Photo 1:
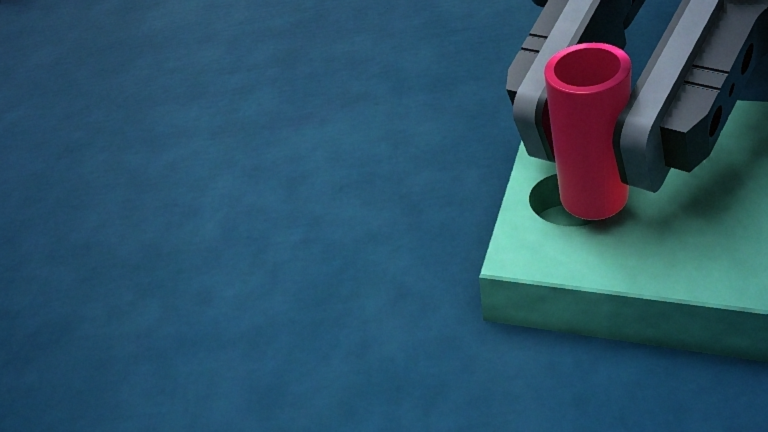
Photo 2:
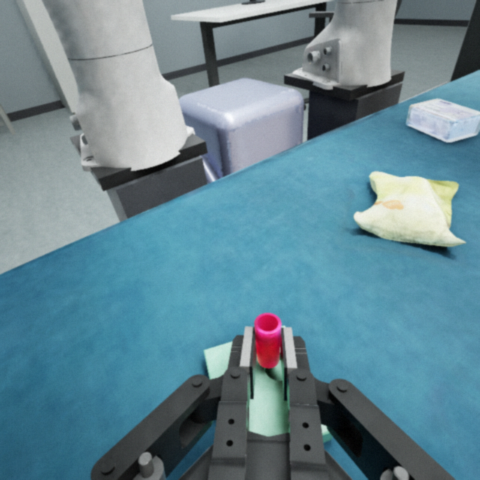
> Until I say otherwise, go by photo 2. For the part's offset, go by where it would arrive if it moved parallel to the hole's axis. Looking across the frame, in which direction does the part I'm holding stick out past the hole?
To the left.

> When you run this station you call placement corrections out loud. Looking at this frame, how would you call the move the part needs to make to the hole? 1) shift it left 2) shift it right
2

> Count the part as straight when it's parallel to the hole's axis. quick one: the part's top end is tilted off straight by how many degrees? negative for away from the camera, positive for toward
-6°

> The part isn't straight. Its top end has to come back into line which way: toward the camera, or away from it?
toward

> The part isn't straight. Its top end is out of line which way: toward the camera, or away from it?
away

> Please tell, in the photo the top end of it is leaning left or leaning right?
right

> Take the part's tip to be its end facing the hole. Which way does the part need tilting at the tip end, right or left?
Right

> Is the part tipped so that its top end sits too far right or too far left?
right

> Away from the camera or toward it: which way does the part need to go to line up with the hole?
toward

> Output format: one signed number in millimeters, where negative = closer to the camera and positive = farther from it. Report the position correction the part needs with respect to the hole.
-2.5

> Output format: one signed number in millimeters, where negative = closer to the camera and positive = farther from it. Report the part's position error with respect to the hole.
2.5
